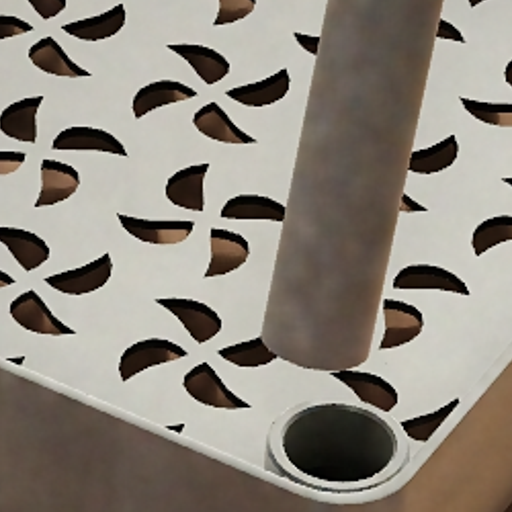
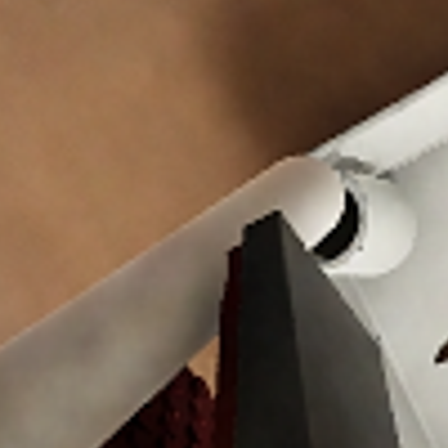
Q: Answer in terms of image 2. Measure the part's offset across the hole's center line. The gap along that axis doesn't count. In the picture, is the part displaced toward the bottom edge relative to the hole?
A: No

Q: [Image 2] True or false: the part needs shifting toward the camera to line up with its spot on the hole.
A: False

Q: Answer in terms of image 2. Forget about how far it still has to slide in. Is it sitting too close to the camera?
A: Yes

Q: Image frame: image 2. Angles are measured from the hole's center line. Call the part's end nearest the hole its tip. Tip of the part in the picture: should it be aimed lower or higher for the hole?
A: lower

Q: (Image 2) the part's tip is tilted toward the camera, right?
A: no
